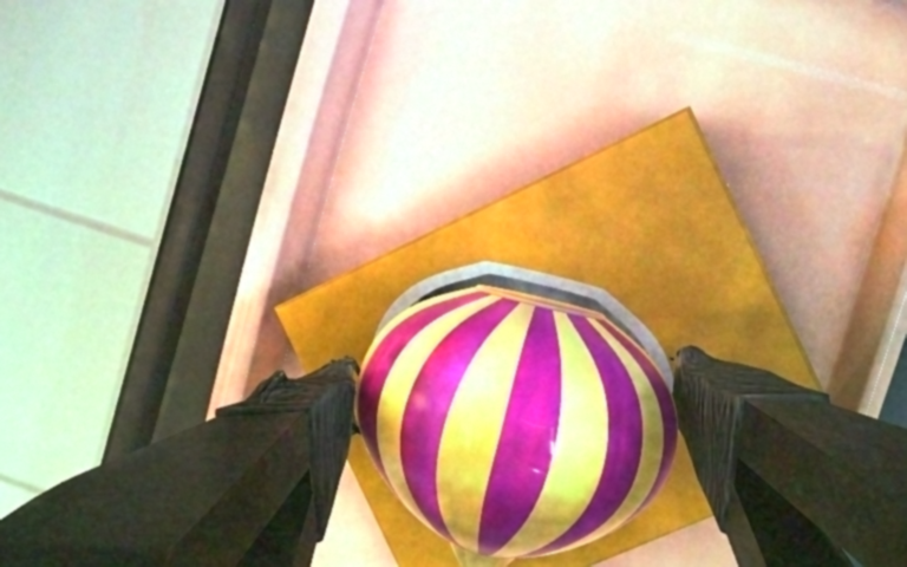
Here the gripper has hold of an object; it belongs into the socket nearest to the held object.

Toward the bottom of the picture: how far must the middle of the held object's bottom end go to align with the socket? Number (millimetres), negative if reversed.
0.3
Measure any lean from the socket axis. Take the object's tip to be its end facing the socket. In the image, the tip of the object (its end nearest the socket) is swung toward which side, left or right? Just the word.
left
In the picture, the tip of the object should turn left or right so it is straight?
right
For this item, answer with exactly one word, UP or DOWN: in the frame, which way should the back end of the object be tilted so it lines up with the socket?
DOWN
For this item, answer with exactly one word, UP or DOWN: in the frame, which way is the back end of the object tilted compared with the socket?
UP
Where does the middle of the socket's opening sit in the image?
[517, 388]
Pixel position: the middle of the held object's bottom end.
[512, 415]
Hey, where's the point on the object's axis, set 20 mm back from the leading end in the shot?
[520, 441]
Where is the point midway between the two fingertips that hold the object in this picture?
[514, 374]
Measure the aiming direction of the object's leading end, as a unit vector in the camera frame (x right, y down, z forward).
[0.01, -0.05, 1.00]
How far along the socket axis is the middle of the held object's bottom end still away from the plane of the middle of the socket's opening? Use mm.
Can't tell exactly when looking along the axis: probably 9 to 28 mm. A side view would settle it.
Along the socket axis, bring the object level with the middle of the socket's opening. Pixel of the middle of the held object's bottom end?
[519, 387]
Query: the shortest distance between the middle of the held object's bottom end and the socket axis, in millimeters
0.5
